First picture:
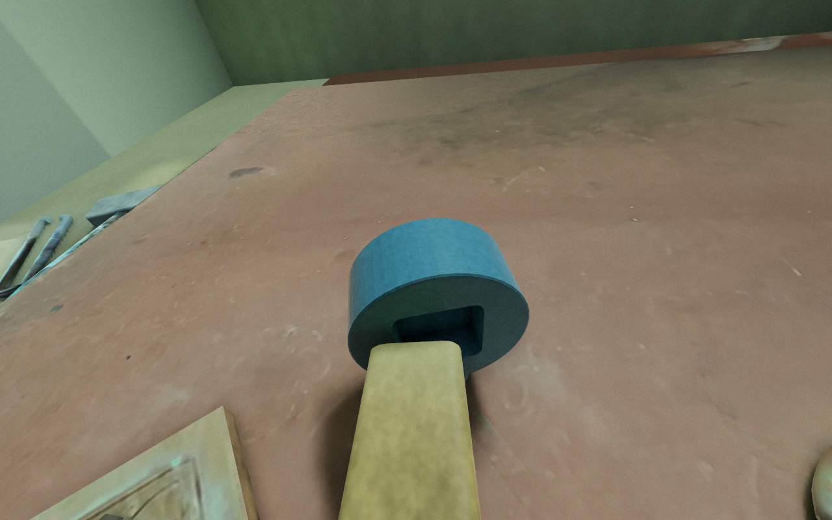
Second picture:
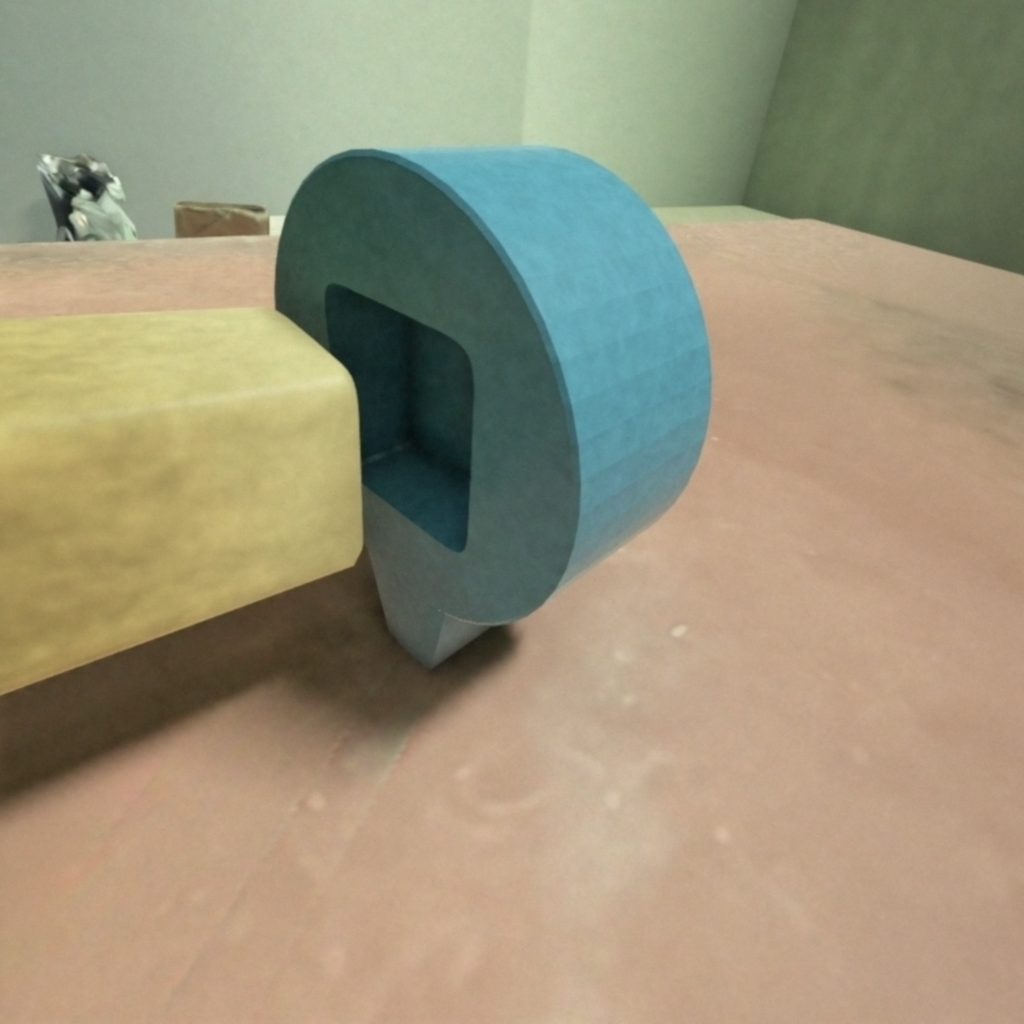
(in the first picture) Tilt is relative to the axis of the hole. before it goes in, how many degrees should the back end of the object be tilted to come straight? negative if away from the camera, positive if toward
-4°
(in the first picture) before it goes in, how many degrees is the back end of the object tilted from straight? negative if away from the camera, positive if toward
+4°
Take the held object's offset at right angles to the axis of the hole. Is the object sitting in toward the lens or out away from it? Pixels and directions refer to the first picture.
out
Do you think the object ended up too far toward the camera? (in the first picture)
No
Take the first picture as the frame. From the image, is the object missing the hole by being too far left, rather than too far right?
Yes
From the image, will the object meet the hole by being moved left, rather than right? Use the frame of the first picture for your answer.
No
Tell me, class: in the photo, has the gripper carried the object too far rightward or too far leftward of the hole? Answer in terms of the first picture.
It has carried it too far leftward.
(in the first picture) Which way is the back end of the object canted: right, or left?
It's canted left.
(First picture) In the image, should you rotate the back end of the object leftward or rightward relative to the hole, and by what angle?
Rightward, 9°
